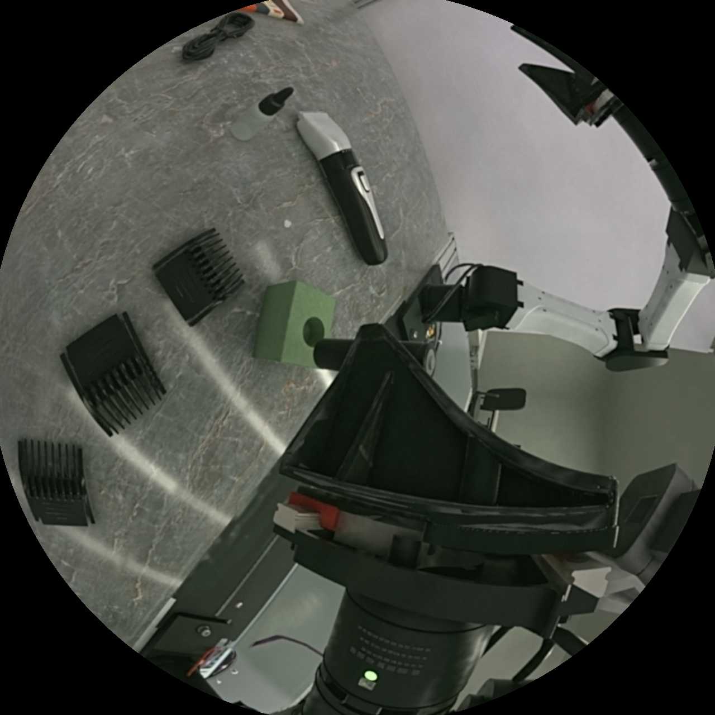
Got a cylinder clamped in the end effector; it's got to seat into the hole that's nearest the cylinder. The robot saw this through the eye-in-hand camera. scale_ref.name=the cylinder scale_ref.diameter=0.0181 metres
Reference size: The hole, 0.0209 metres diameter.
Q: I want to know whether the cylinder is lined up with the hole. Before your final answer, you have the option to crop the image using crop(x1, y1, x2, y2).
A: crop(250, 300, 360, 410)
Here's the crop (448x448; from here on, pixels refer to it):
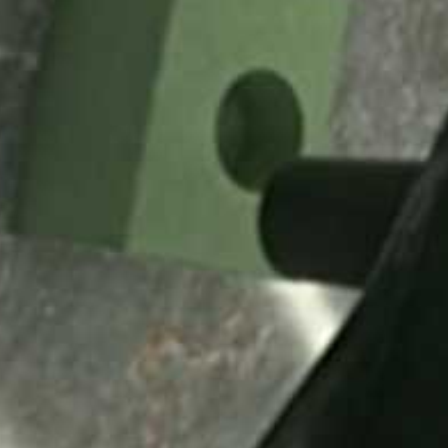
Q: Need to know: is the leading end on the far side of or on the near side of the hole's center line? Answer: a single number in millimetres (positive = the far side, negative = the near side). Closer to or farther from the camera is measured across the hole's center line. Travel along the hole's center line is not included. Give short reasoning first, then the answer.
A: Leading end at (297,218), hole at (261,131)
Gap along the axis ≈ 20.9 mm
Pushed straight in, it lands at (201,208)
Its miss has a component of 55.3 px to the near side
Scale that way ≈ 4.56 px/mm
Offset = 55.3 / 4.56 = 12.1 mm
Answer: -12.1
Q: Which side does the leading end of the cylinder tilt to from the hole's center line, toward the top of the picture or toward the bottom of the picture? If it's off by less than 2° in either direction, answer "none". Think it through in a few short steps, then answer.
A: Leading end at (297,218)
10 mm back along its center line: (351,222)
If it were straight, that would be at (350,223)
The difference has a component of 0.6 px toward the top of the picture
At about 7.29 px/mm, that's 0.6 / 7.29 = 0.1 mm
Its rear end leans asin(0.1 / 10) = 1° that way, so its leading end points toward the bottom of the picture
Answer: none
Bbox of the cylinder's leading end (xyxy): [252, 154, 338, 281]
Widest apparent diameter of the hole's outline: 126 px
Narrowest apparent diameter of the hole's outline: 90 px
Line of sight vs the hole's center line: 44°
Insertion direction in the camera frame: [-0.81, -0.08, 0.58]
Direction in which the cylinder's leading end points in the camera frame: [-0.82, -0.07, 0.56]
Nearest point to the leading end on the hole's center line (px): (358,133)
